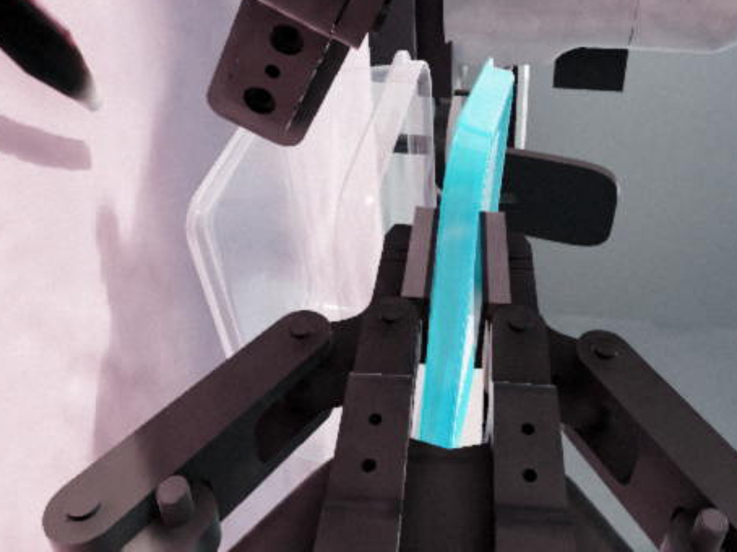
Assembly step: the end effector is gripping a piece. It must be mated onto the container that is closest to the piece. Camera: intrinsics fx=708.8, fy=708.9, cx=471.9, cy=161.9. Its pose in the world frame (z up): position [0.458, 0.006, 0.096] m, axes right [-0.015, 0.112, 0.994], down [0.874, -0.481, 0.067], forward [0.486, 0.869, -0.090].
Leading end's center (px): (453, 275)
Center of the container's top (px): (413, 274)
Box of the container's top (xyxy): [362, 39, 439, 507]
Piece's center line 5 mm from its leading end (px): (467, 277)
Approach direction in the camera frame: [-0.99, -0.07, 0.09]
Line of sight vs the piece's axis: 85°
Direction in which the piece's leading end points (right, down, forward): [-0.99, -0.14, 0.09]
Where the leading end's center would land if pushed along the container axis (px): (417, 272)
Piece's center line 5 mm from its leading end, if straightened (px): (467, 276)

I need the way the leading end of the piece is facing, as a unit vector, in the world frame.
[-0.07, 0.03, -1.00]

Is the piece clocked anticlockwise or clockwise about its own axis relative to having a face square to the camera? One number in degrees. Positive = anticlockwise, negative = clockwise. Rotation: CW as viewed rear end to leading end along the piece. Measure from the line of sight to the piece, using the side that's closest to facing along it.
31

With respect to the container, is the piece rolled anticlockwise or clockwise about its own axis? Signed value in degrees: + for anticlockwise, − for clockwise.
-16

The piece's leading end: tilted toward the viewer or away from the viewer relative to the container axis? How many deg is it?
1° toward

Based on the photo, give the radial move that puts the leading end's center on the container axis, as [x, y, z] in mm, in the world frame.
[-4.9, -7.2, 0.0]

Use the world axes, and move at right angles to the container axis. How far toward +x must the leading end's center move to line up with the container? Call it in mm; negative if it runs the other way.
-5

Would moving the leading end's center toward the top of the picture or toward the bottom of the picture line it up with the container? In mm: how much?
1 mm down

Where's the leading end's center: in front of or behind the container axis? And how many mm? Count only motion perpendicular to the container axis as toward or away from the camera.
Can't tell exactly from this view: somewhere between 0 mm and 15 mm behind. A closer look or another angle would help.
